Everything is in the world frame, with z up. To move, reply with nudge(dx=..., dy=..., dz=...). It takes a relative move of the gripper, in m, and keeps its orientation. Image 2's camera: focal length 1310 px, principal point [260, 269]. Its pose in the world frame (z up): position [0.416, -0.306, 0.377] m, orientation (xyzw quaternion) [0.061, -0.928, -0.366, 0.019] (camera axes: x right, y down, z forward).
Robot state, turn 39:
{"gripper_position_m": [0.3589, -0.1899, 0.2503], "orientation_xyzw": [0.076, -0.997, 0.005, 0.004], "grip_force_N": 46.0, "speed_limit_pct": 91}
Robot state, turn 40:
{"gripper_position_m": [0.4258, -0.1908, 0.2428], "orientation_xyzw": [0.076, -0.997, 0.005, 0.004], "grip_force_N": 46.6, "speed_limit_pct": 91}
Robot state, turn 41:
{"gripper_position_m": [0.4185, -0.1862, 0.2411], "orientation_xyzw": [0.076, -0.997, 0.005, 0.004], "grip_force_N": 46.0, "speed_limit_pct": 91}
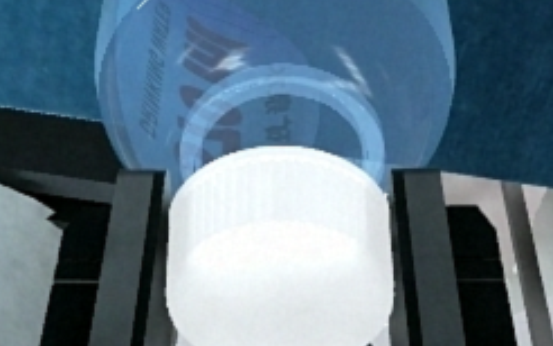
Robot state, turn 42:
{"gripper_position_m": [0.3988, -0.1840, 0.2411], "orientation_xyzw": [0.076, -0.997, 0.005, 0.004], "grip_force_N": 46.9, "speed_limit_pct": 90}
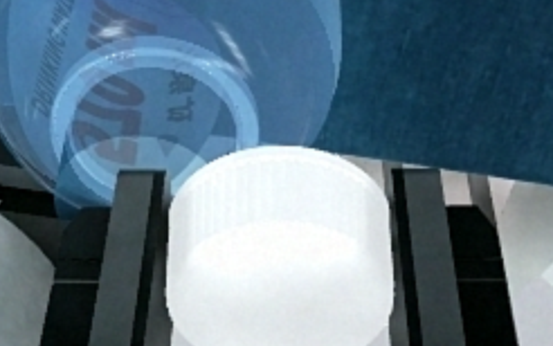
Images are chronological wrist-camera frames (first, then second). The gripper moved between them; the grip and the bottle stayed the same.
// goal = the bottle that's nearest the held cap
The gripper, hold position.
nudge(dx=0.0000, dy=0.0000, dz=0.0000)
